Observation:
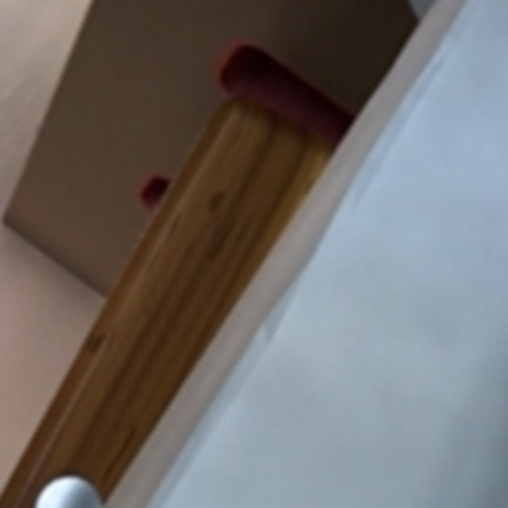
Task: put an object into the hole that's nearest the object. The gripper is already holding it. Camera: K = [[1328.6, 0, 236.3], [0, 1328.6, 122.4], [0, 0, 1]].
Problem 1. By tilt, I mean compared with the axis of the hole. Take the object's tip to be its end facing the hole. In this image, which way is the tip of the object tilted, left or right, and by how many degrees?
Left, 6 degrees
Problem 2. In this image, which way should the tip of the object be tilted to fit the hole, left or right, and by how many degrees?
Right, 6 degrees
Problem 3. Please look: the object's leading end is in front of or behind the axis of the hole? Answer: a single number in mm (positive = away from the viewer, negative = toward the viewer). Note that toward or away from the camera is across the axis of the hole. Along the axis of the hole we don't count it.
0
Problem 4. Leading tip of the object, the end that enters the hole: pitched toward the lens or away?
Toward the lens
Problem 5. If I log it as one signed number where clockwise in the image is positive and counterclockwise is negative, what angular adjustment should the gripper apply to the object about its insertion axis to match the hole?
7°
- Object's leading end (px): (289, 122)
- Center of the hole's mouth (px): (298, 112)
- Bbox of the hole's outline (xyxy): [211, 35, 391, 184]
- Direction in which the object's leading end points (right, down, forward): [0.46, -0.80, 0.38]
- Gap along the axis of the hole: 2 mm
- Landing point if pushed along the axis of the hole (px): (297, 110)
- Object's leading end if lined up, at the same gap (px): (290, 124)
